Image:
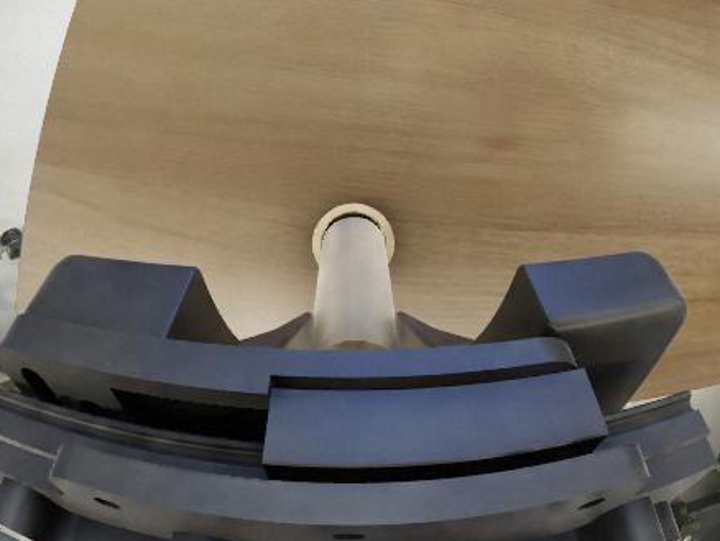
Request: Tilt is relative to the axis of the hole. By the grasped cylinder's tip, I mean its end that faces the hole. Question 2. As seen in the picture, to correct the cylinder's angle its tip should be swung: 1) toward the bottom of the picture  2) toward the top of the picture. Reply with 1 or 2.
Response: 1
